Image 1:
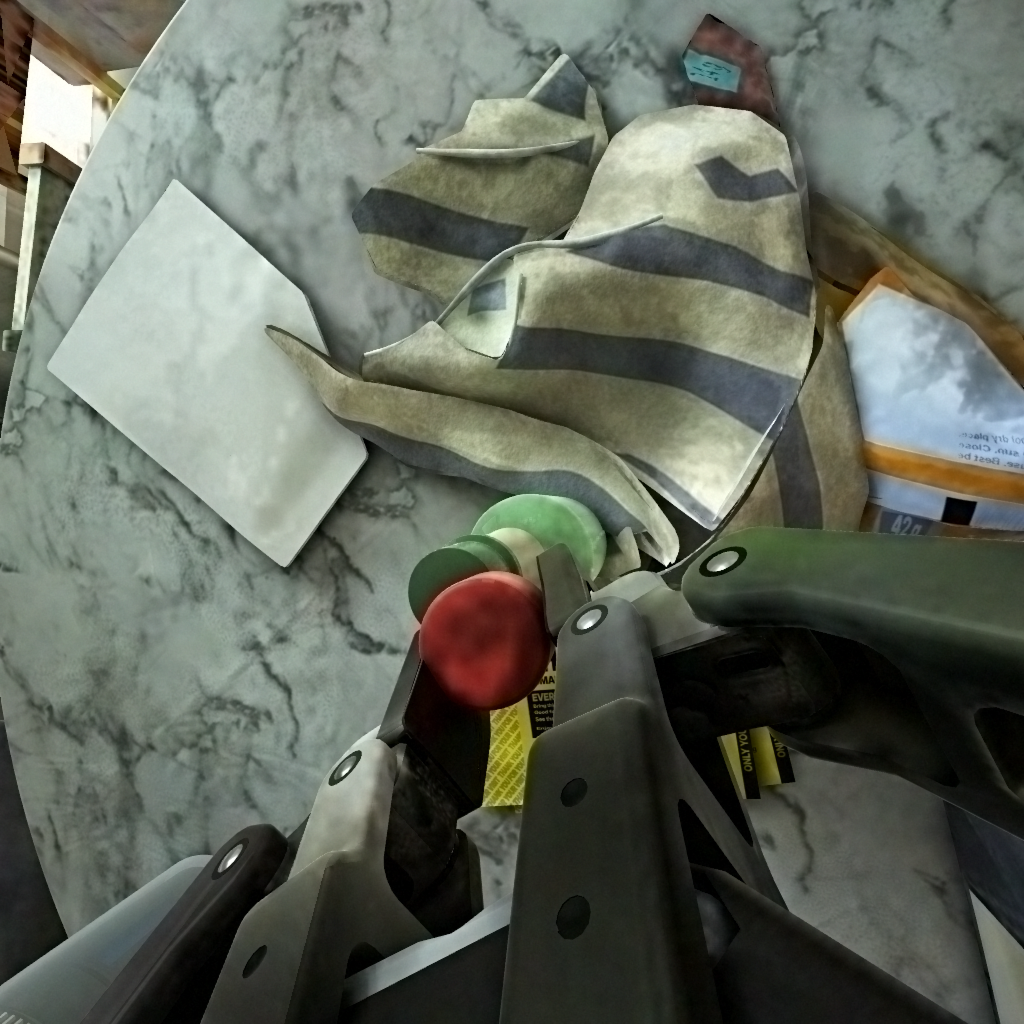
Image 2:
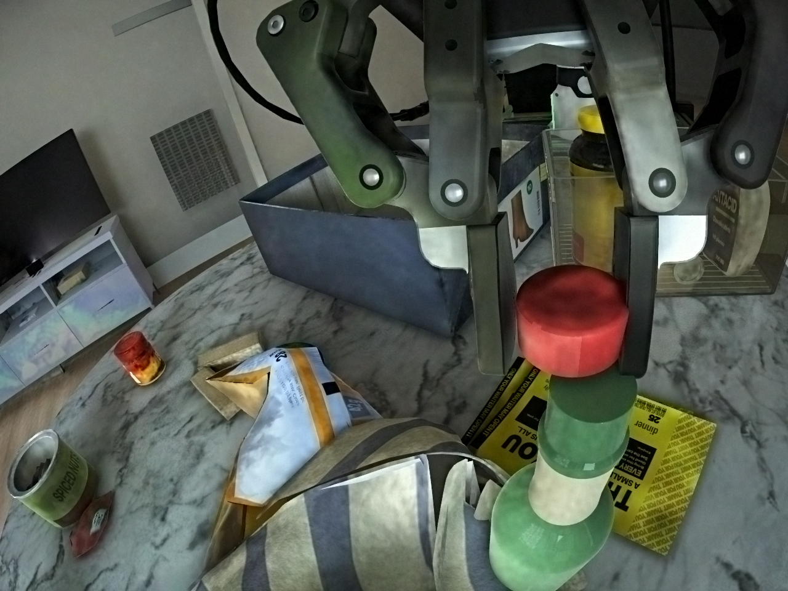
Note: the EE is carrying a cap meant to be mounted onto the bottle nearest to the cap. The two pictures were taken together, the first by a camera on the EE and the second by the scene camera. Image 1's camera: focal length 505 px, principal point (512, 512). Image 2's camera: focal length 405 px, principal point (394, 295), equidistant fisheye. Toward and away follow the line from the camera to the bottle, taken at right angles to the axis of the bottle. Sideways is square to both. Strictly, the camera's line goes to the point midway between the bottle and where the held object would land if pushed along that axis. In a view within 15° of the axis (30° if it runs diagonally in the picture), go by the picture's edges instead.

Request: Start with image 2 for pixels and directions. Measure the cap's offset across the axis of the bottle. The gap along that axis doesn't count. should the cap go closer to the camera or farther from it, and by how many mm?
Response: closer to the camera, 11.6 mm
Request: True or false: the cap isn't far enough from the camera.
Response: False
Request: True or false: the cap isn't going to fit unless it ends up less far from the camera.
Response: True
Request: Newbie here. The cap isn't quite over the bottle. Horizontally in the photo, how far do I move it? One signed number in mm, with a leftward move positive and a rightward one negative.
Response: -6.8 mm
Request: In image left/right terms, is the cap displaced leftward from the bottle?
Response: Yes
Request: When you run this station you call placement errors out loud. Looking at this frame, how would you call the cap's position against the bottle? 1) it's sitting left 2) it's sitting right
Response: 1
